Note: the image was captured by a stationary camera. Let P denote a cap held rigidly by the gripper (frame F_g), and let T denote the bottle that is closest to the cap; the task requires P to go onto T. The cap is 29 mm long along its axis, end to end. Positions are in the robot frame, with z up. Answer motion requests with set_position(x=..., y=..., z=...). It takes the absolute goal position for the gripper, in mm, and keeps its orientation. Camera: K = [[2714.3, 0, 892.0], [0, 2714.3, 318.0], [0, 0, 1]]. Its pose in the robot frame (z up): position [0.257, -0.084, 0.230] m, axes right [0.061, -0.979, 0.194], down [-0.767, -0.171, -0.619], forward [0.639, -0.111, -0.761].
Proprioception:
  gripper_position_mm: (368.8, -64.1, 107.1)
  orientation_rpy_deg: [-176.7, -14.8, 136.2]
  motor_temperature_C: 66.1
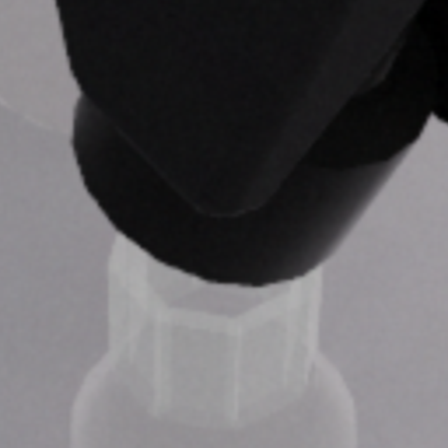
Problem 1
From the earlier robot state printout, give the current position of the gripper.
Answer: (368.8, -64.1, 107.1)

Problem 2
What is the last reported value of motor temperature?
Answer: 66.1 C

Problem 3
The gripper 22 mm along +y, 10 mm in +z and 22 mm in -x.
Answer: set_position(x=346.8, y=-42.1, z=117.1)
